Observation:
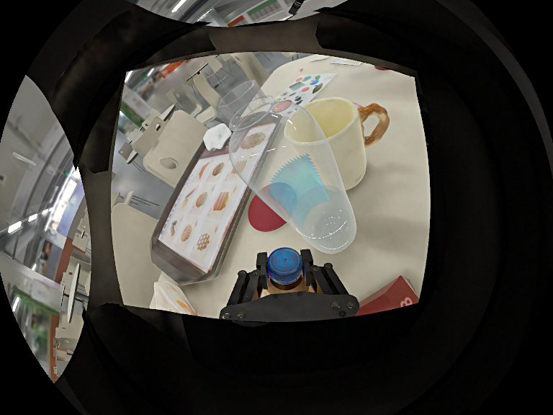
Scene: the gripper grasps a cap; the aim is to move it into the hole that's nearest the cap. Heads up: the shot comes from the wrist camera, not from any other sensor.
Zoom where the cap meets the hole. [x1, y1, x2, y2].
[230, 230, 330, 330]
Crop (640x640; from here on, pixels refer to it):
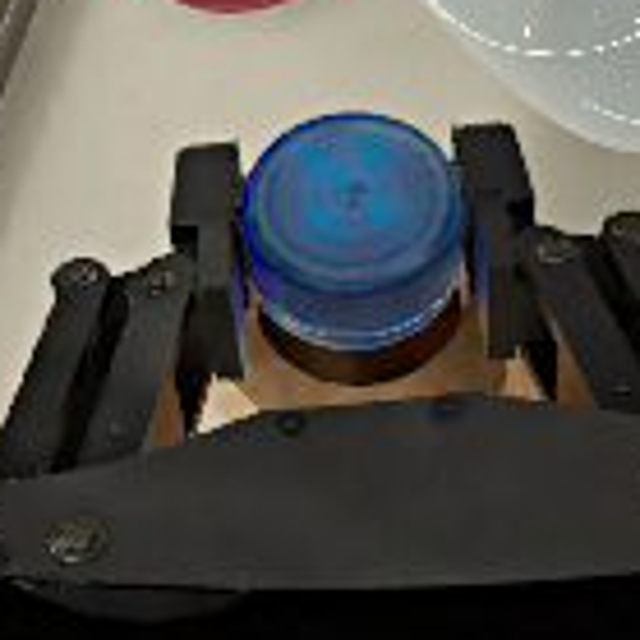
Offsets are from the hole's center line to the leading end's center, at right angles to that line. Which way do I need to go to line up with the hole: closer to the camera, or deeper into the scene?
Closer to the camera.
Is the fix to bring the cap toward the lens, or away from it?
Toward the lens, 1.8 mm.
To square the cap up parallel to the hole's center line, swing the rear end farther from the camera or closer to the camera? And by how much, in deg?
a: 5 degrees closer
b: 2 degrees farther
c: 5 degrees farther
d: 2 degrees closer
a
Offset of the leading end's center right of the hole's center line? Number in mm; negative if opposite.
-0.4
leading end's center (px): [354, 257]
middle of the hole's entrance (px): [359, 287]
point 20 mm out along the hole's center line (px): [355, 227]
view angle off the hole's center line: 25 degrees
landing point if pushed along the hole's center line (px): [355, 277]
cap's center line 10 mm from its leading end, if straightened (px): [352, 226]
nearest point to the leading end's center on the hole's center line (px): [358, 268]
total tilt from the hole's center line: 5 degrees
